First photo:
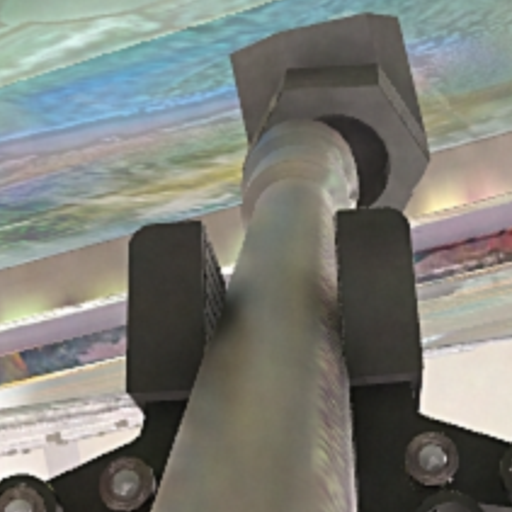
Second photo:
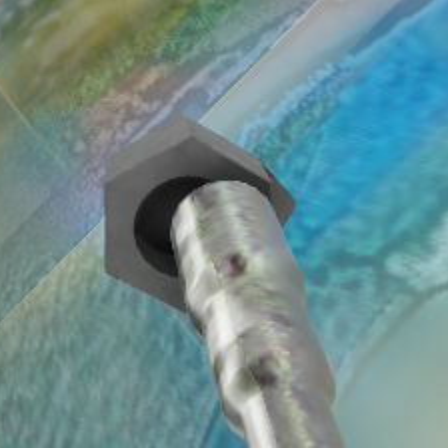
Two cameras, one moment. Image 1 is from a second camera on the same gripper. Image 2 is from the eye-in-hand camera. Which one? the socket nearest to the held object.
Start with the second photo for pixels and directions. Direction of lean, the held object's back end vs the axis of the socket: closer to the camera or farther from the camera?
Farther
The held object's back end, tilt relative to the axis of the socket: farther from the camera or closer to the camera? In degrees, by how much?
10° farther
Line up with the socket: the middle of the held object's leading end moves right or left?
Left
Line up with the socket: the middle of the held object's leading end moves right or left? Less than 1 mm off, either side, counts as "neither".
Left
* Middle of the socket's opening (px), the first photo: (335, 167)
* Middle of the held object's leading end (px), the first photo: (302, 170)
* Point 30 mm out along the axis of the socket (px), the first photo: (333, 212)
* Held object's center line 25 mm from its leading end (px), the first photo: (300, 188)
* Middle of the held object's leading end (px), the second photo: (222, 226)
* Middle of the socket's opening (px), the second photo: (188, 228)
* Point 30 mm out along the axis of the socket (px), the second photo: (202, 283)
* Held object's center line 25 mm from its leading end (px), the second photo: (243, 290)
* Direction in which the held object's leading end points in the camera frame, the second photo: [-0.17, -0.45, 0.88]
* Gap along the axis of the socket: 6 mm
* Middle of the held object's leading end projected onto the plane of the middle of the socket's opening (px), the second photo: (219, 217)
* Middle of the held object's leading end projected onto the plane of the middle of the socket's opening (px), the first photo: (303, 163)
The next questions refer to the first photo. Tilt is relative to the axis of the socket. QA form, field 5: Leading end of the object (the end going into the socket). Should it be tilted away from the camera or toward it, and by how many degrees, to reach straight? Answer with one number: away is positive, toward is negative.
-10°
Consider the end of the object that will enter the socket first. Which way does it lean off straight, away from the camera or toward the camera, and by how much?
Away from the camera, 10°
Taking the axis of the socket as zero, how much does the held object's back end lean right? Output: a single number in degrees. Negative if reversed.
1
